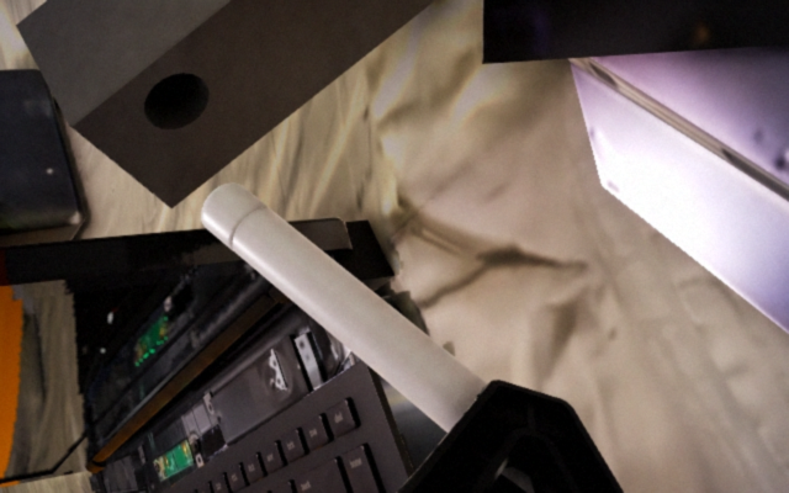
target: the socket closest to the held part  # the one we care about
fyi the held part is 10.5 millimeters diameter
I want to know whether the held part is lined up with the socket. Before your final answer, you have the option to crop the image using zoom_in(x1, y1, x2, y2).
zoom_in(30, 10, 380, 360)
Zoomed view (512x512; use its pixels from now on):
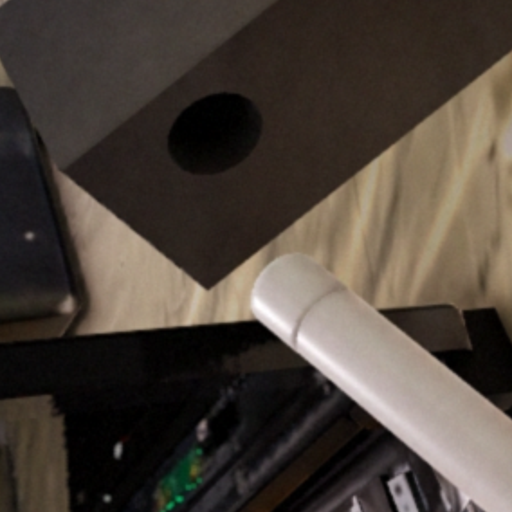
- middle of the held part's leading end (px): (276, 281)
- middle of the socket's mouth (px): (215, 134)
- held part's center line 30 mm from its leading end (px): (438, 415)
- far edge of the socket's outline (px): (235, 166)
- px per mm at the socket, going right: 6.8
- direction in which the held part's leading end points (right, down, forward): [-0.73, -0.56, 0.39]
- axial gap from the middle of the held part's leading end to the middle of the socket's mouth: 35.6 mm
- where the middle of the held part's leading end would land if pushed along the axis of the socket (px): (175, 123)
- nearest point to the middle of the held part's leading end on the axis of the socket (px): (317, 289)
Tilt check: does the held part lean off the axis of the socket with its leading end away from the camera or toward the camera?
toward
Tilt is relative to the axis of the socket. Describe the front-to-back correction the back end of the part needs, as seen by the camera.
Leaning toward the camera
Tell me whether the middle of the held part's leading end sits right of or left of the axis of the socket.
left
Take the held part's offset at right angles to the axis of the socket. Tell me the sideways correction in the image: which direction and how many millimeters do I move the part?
Right, 4.0 mm
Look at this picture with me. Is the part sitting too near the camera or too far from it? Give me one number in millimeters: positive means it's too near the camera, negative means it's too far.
+5.8 mm
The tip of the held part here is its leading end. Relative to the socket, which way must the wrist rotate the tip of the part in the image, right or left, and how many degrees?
Right, 15 degrees
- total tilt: 16 degrees
